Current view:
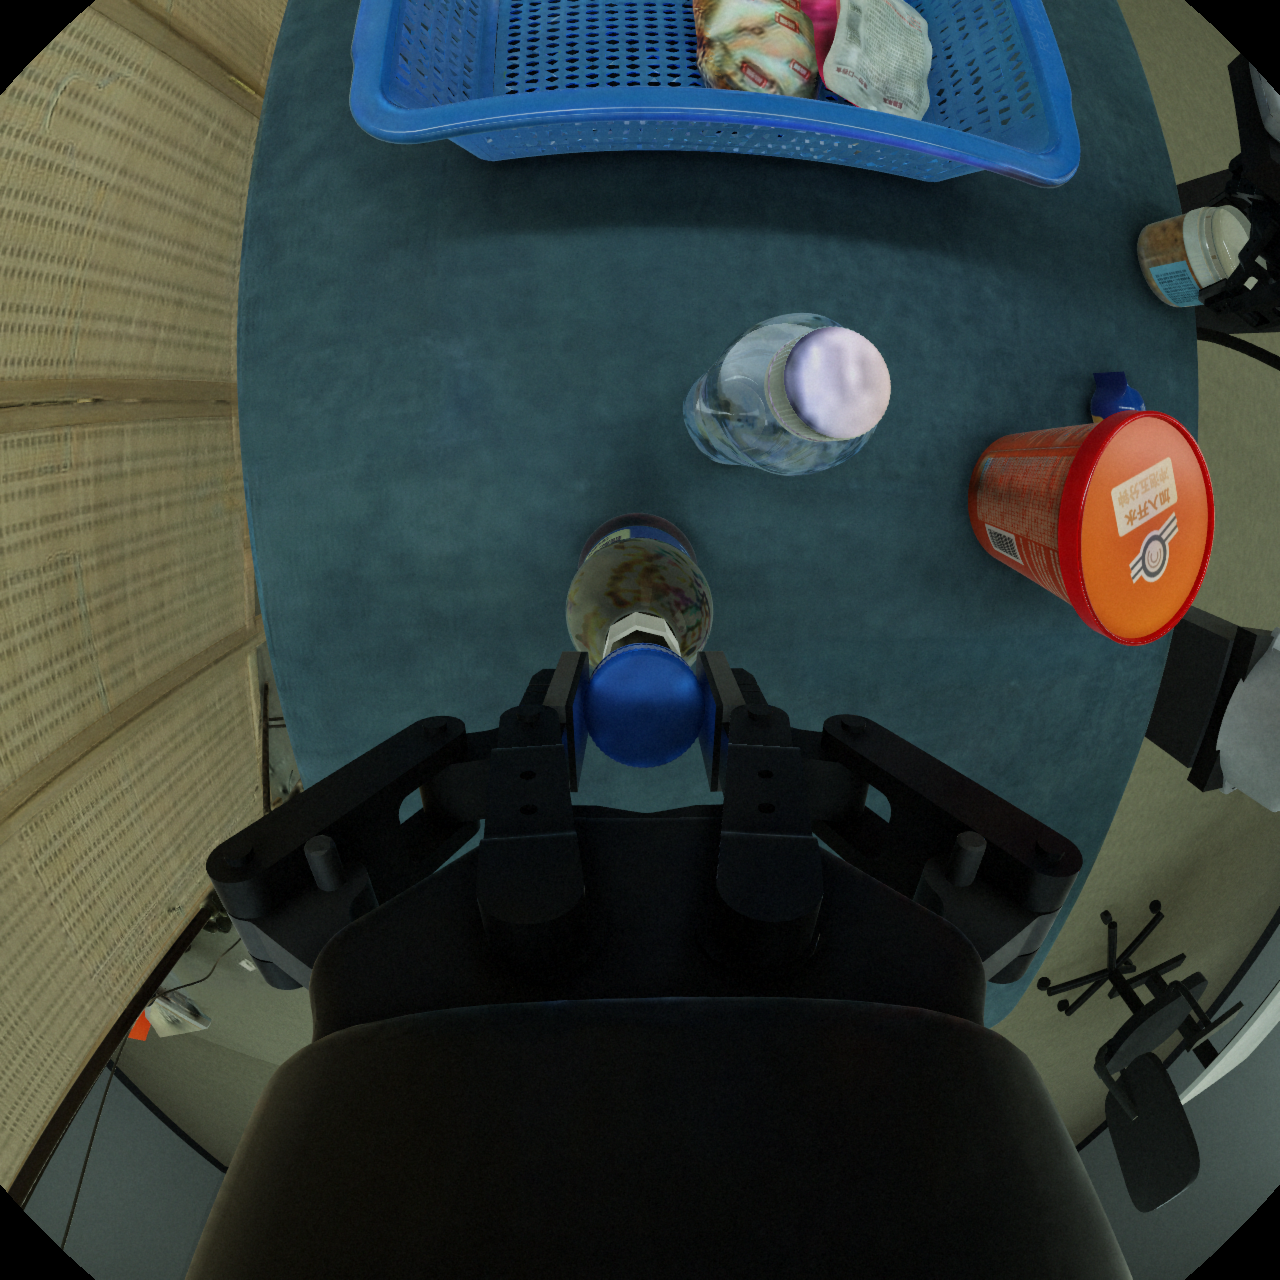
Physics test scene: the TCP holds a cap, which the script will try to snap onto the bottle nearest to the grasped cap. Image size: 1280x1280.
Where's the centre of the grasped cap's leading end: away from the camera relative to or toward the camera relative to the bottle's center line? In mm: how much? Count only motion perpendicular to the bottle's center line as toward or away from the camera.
0.1 mm toward
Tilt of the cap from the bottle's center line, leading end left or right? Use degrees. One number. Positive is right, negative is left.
-0.9
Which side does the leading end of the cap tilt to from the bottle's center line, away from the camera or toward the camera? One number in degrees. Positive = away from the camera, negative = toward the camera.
16.5
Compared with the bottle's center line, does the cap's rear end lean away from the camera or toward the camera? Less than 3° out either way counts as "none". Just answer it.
toward
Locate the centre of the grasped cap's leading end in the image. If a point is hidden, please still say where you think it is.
(642, 699)
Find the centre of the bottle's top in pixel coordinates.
(641, 663)
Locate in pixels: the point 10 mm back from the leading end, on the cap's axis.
(643, 705)
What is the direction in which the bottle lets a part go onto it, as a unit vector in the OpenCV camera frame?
[-0.01, -0.32, 0.95]
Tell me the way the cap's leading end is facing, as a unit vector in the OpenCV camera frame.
[-0.02, -0.04, 1.00]
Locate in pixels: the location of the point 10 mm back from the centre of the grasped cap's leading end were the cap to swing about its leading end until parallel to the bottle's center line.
(643, 715)
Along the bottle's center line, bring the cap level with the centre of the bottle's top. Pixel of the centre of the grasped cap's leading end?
(641, 663)
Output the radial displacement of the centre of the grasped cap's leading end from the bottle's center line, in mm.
0.2
